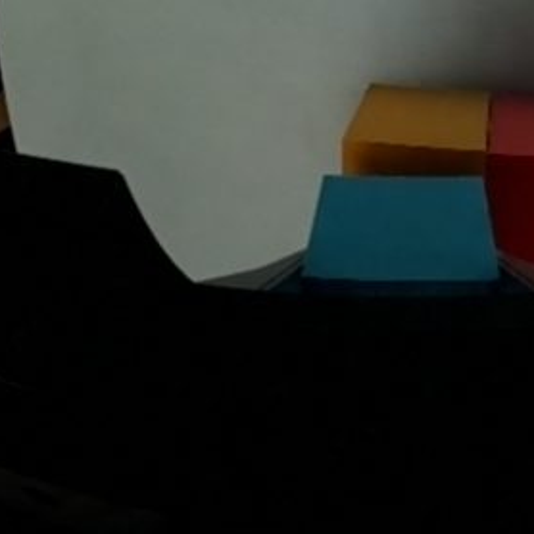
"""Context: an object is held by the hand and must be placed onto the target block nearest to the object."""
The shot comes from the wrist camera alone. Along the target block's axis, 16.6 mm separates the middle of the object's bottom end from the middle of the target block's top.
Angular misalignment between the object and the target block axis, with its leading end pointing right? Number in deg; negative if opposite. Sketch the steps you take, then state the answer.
Leading end at (401,236)
20 mm back along its center line: (400,286)
If it were straight, that would be at (388,284)
The difference has a component of 12.1 px right
At about 4.21 px/mm, that's 12.1 / 4.21 = 2.9 mm
Its back end leans asin(2.9 / 20) = 8° that way, so its leading end points left
Final answer: -8
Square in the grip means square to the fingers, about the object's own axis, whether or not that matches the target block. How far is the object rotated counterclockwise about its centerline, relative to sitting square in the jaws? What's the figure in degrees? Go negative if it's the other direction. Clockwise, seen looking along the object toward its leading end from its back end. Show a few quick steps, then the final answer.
Across its leading end, its midline runs from (326,234) to (477,236)
Square in the fingers, that would run from (326,234) to (477,236)
So it's rolled about 0°
Final answer: 0
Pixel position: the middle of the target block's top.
(410,203)
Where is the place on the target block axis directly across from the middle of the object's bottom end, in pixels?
(401,237)
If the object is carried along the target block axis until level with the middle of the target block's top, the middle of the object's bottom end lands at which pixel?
(410,203)
